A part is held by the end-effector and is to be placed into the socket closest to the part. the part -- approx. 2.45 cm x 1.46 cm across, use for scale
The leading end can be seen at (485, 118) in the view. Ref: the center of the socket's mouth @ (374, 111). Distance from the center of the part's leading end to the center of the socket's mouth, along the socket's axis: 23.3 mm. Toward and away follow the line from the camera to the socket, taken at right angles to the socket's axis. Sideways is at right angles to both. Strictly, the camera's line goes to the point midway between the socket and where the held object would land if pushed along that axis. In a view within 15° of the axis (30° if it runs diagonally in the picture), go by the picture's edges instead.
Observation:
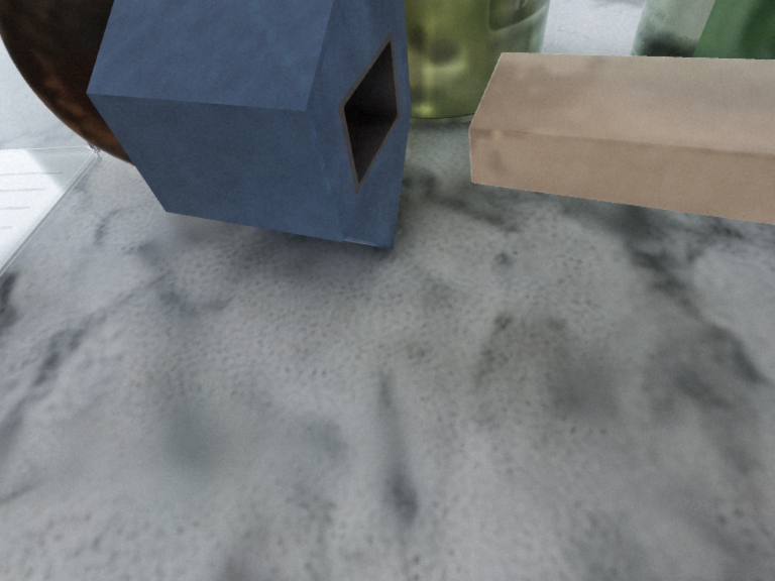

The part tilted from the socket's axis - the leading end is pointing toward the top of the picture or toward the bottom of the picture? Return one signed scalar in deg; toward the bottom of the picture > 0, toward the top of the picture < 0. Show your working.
Leading end at (485, 118)
50 mm back along its center line: (771, 141)
If it were straight, that would be at (761, 139)
The difference has a component of 1.9 px toward the bottom of the picture
At about 6.35 px/mm, that's 1.9 / 6.35 = 0.3 mm
Its rear end leans asin(0.3 / 50) = 0° that way
Answer: 0
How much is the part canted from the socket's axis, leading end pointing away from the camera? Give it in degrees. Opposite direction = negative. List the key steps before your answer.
If it were straight, the part would be seen about 83° from end-on
It's seen about 77° from end-on
Its rear end leans 83 - 77 = 6° nearer to the camera, so its leading end points further from the camera
Answer: +6
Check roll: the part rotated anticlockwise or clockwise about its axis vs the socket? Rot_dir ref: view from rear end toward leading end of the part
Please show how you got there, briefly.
Across its leading end, its midline runs from (485, 87) to (486, 145)
Matched to the socket, that would run from (486, 84) to (484, 147)
So it's rolled about 8° anticlockwise
Answer: anticlockwise
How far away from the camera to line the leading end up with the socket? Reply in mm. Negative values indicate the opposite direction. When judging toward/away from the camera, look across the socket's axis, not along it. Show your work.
Leading end at (485, 118), socket at (374, 111)
Gap along the axis ≈ 23.3 mm
Pushed straight in, it lands at (383, 110)
Its miss has a component of 8.6 px further from the camera
Scale that way ≈ 1.53 px/mm
Offset = 8.6 / 1.53 = 5.6 mm
Answer: -5.6
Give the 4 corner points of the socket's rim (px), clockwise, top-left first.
(390, 40), (397, 115), (358, 184), (343, 107)
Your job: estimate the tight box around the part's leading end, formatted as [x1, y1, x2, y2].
[467, 50, 501, 183]
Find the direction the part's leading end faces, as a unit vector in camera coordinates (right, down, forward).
[-0.91, -0.22, 0.36]
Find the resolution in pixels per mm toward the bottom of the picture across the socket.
5.0
